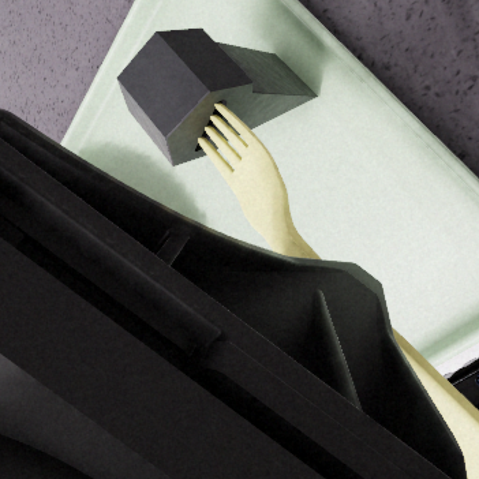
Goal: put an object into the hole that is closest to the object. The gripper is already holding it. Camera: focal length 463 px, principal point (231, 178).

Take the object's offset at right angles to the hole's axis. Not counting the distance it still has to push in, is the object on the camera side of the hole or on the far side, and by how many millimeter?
On the camera side, 7 mm.
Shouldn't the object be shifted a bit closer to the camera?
No
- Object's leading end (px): (208, 121)
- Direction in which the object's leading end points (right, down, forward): [-0.62, -0.72, 0.33]
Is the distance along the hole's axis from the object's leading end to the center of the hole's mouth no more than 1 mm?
Yes
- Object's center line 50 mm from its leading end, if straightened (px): (293, 218)
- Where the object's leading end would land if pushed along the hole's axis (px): (207, 120)
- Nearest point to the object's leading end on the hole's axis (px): (213, 127)
